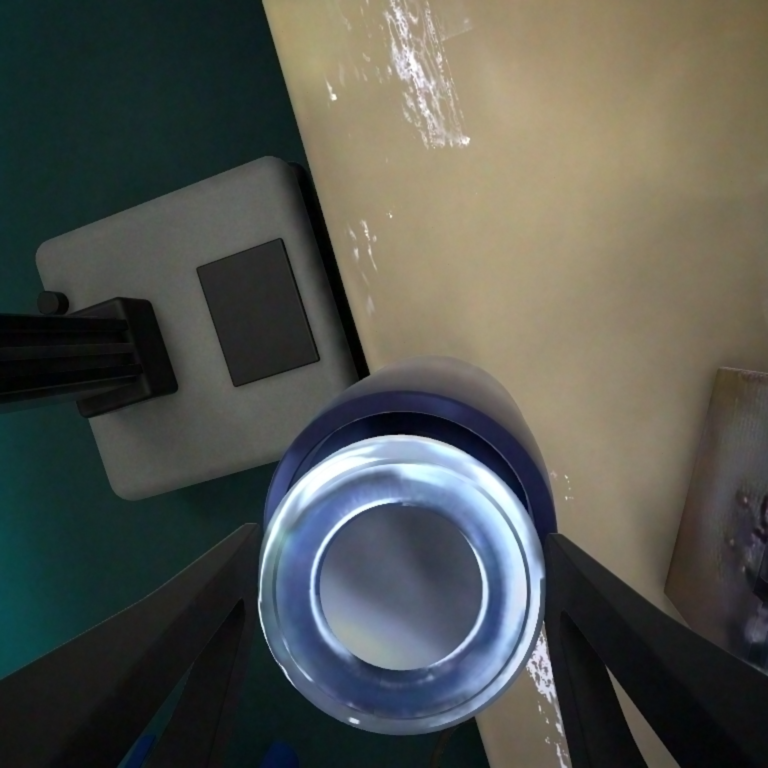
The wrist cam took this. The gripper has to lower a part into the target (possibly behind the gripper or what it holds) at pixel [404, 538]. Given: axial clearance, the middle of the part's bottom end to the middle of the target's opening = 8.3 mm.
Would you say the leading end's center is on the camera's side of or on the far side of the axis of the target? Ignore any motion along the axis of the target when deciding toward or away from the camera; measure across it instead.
Far side

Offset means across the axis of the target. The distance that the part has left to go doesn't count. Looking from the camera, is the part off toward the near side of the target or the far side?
Far side

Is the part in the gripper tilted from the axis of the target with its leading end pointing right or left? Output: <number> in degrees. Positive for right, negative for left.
-5

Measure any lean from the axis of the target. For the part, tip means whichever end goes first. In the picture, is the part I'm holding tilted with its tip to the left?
Yes

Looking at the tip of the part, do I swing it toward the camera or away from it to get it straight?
Toward

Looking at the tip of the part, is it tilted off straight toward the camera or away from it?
Away
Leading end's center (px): (400, 566)
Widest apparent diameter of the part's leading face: 267 px
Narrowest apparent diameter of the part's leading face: 261 px
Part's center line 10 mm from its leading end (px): (400, 580)
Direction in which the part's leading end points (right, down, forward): [0.02, 0.04, 1.00]
